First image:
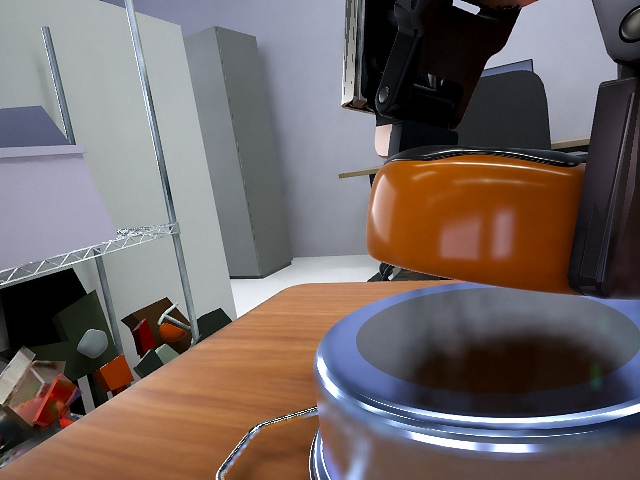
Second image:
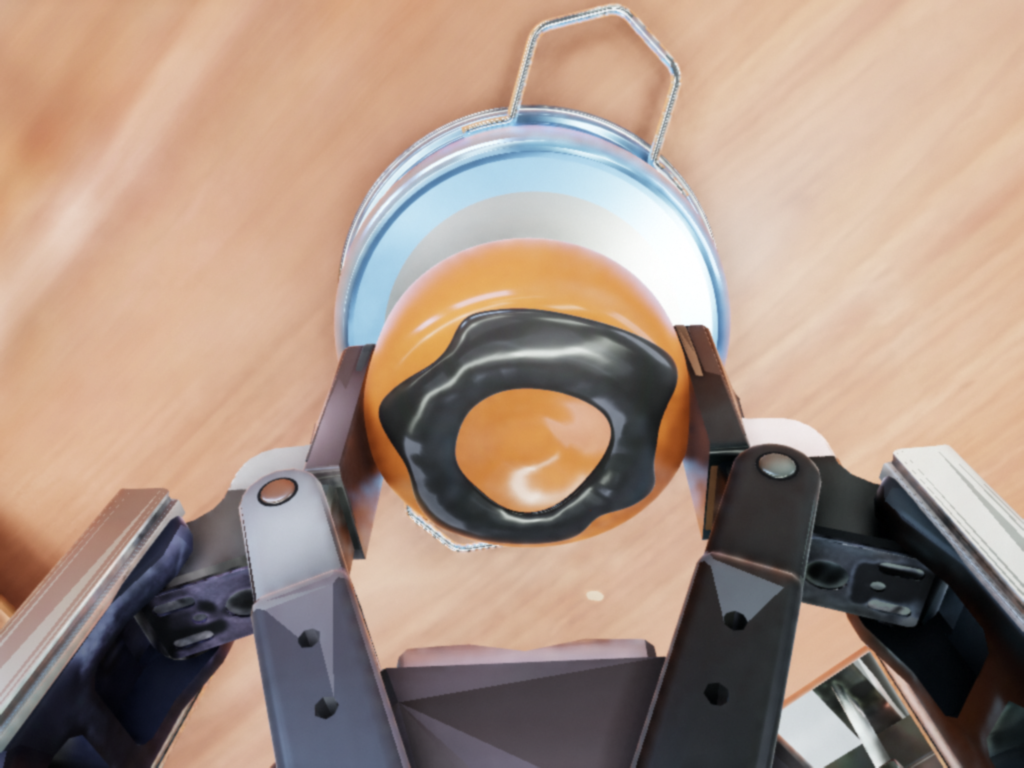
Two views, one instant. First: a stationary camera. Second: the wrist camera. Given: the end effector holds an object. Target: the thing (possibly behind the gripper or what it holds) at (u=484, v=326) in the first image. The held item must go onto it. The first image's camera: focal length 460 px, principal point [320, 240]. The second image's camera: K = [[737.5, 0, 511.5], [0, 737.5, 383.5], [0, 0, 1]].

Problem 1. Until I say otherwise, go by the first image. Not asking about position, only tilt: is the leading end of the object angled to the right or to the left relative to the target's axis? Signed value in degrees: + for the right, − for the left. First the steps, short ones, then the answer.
Leading end at [484, 271]
20 mm back along its center line: [495, 190]
If it were straight, that would be at [476, 190]
The difference has a component of 19.5 px to the right
At about 4.43 px/mm, that's 19.5 / 4.43 = 4.4 mm
Its tail end leans asin(4.4 / 20) = 13° that way, so its leading end points to the left
=> -13

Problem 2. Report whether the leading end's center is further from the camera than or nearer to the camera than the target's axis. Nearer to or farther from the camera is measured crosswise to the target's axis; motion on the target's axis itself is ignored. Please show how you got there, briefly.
The first image: leading end at [484, 271], target at [484, 326]
The second image: leading end at [527, 367], target at [532, 344]
Let g be the gap along the axis, d the offset away from the first image's camera, and s the offset to the right in the first image
s ≈ 1.1 mm
In the first image it looks 13.4 mm out along the axis: 0.93 g + 0.37 d = 13.4
In the second image it looks -1.5 mm across the axis (right is positive): 0.71 d - 0.7 s = -1.5
Solving: g = 14.8 mm, d = -1.0 mm
=> nearer

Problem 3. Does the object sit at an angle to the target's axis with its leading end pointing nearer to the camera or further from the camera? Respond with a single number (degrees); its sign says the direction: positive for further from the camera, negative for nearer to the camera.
-10
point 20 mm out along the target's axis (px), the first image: [477, 250]
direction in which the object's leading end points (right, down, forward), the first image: [-0.12, 0.99, 0.08]
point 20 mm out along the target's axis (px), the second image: [535, 374]
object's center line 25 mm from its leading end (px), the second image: [528, 449]
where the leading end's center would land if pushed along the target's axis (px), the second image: [526, 345]
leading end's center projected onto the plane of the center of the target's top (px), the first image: [489, 328]

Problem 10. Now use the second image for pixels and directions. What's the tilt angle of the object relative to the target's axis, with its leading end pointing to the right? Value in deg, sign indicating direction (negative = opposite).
2

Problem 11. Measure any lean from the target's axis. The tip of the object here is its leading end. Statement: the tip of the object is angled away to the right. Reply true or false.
true
